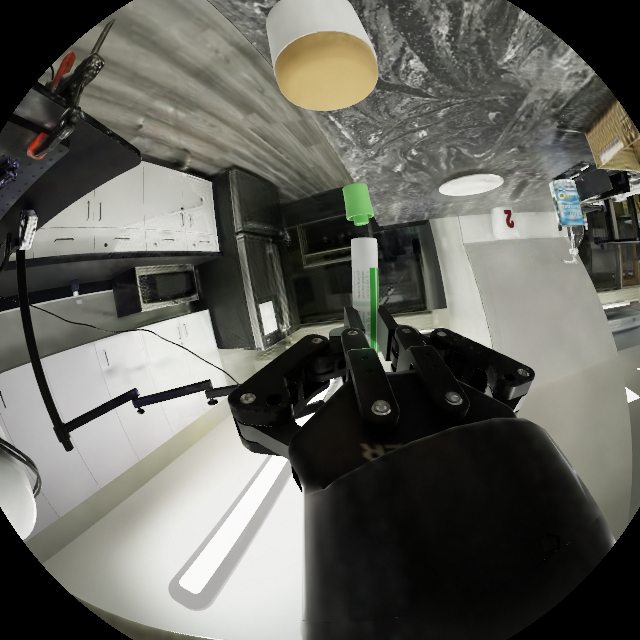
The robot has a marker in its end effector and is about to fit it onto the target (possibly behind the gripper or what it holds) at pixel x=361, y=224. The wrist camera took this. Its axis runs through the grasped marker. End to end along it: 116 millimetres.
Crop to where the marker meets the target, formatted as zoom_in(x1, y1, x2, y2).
zoom_in(320, 190, 420, 290)
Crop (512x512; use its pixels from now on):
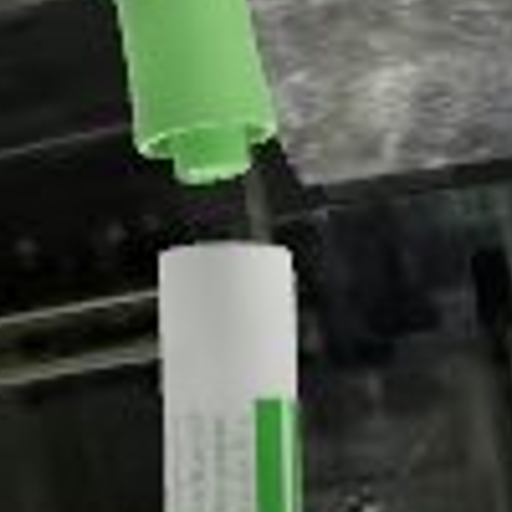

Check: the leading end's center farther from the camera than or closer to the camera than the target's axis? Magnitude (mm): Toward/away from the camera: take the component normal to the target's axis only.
Hard to tell from this view: probably between 12.0 mm closer and 4.0 mm farther. I'd look again from closer, or from another side.

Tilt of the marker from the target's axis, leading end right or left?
right

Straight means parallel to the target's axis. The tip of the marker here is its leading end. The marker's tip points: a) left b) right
b

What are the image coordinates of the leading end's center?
(224, 251)

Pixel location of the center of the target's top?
(214, 174)

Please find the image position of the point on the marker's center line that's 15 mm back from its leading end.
(229, 368)

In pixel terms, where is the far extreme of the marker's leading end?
(226, 260)

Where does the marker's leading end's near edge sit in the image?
(223, 242)

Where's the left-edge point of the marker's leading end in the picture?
(158, 254)

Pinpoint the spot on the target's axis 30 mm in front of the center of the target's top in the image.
(252, 398)

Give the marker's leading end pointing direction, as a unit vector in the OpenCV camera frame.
[-0.04, -0.99, -0.17]

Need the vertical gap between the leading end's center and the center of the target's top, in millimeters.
11.1

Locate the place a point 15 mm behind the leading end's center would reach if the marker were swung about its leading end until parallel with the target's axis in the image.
(244, 367)

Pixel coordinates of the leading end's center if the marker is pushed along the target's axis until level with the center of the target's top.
(209, 168)
